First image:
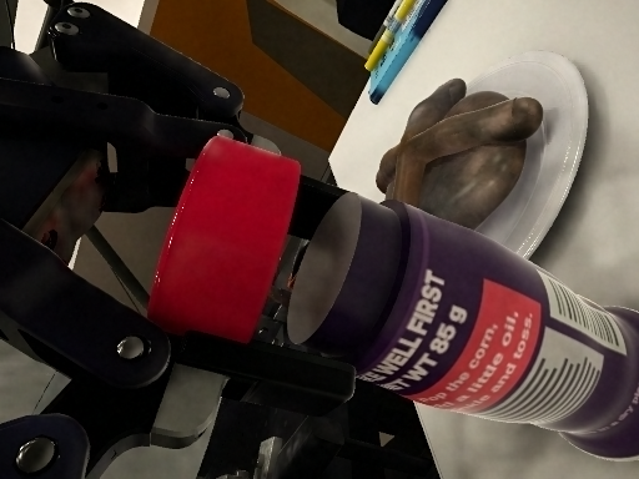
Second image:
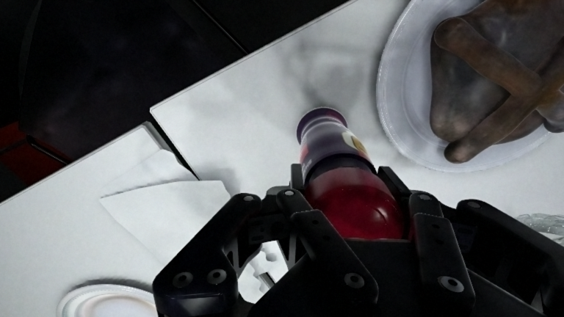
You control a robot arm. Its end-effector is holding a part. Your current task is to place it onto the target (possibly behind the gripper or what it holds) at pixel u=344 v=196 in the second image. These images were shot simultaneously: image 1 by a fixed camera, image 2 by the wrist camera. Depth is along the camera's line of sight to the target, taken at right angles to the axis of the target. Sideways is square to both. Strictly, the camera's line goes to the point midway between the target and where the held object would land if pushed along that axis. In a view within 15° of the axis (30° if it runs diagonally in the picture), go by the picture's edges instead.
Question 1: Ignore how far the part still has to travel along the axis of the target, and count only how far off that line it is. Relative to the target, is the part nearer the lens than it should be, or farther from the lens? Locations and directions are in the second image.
Nearer
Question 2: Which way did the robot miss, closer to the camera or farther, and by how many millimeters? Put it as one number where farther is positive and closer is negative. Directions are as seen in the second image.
-2.6 mm
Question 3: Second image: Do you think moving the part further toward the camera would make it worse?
Yes
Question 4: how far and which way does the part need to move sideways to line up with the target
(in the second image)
2.1 mm right
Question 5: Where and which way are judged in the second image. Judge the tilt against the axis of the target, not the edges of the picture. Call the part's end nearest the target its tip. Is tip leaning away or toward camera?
away
